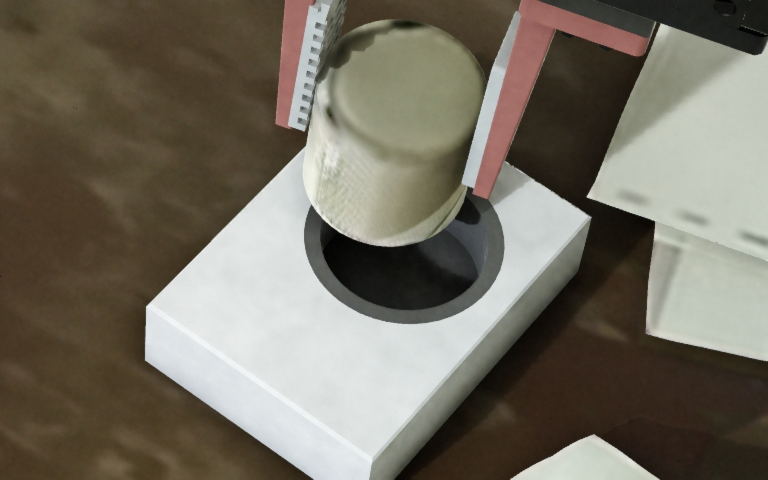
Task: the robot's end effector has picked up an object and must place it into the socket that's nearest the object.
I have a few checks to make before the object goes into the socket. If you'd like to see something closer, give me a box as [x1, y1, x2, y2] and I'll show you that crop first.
[260, 10, 690, 440]
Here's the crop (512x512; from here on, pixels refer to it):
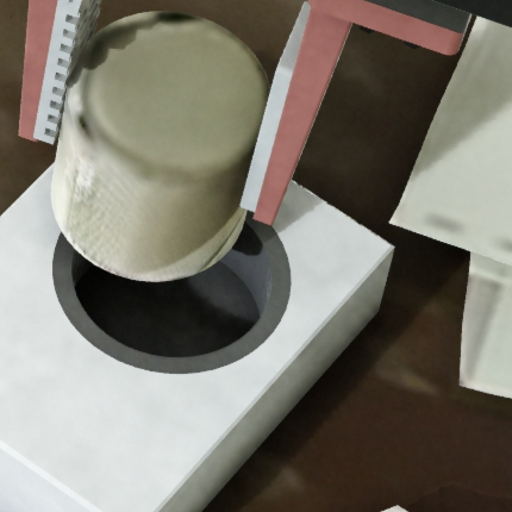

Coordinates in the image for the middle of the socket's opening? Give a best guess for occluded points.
[172, 272]

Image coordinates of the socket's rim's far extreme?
[183, 192]

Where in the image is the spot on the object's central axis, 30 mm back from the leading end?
[166, 114]

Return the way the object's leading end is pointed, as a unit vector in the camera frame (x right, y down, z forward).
[-0.11, 0.52, 0.85]

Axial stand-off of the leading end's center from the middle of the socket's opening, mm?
5.6 mm

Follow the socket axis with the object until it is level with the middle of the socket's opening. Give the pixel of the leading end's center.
[145, 218]

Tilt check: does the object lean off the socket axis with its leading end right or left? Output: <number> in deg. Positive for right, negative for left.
-2

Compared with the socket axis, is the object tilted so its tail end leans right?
Yes

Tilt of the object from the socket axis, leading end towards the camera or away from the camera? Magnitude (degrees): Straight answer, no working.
Away, 3°

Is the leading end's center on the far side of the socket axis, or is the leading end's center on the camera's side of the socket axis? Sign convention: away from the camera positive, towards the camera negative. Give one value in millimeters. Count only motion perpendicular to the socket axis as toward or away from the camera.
11.8

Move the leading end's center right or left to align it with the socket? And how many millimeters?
Right, 6.6 mm
